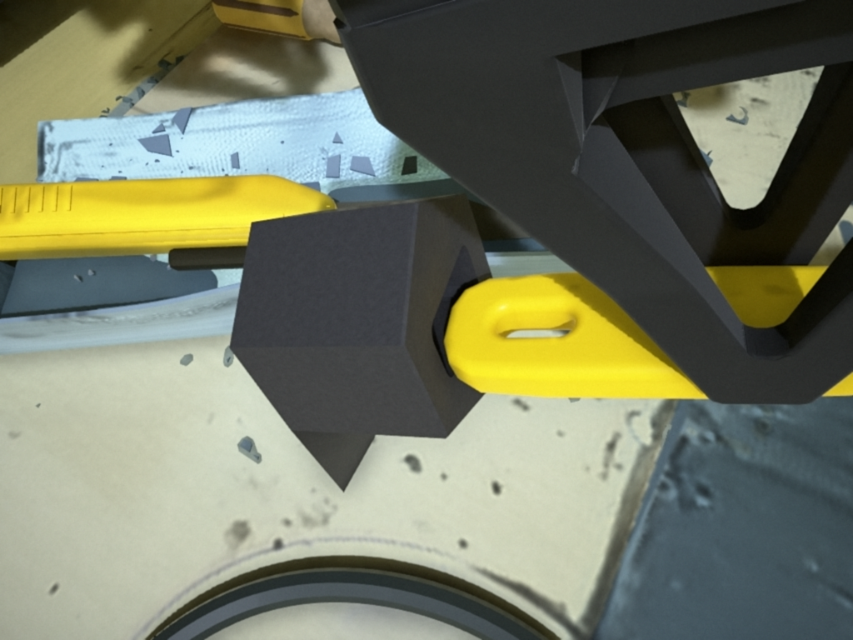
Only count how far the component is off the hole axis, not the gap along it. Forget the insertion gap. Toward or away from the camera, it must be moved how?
Away from the camera
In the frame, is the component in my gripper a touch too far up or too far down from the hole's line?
down
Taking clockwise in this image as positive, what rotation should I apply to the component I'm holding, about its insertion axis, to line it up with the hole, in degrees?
+11°
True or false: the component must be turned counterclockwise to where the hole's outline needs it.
False
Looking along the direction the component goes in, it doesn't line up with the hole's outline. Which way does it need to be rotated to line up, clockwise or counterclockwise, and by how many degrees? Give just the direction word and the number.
clockwise 11
